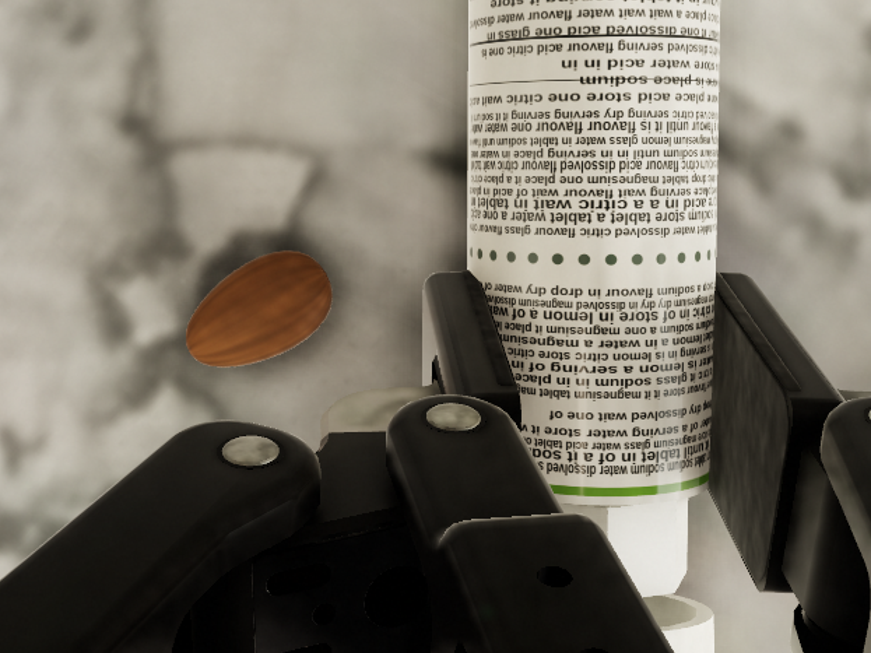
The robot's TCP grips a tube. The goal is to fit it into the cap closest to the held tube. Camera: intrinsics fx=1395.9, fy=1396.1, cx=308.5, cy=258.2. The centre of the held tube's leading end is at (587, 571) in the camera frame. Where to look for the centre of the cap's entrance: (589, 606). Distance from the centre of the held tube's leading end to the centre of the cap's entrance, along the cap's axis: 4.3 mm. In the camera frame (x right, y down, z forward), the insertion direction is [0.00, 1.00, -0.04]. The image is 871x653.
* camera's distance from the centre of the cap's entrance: 17.7 cm
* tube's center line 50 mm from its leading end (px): (591, 156)

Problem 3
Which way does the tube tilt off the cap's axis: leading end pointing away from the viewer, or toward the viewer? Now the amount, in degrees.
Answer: away, 7°

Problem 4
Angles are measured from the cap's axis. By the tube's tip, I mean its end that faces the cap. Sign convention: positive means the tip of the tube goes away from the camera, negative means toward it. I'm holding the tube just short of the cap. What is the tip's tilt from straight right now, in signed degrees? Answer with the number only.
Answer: 7
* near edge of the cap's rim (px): (590, 629)

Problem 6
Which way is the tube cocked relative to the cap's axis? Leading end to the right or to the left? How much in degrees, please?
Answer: left, 1°
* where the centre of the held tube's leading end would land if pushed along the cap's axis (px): (587, 607)
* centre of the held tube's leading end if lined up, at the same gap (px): (589, 571)
